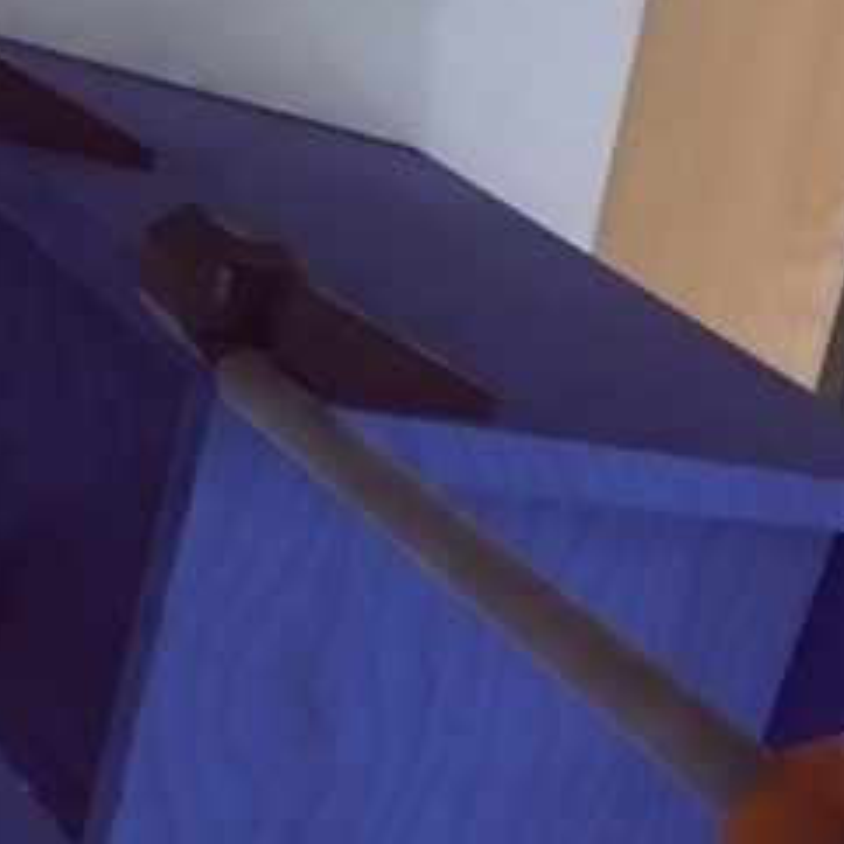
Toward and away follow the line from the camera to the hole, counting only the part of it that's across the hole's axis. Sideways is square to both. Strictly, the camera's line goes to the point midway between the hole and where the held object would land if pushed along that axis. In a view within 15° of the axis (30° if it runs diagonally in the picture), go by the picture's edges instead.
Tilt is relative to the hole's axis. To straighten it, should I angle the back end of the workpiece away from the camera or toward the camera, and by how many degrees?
Away from the camera, 7 degrees
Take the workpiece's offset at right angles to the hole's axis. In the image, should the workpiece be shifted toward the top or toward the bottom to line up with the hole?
Toward the top
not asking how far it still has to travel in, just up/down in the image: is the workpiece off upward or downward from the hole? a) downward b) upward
a
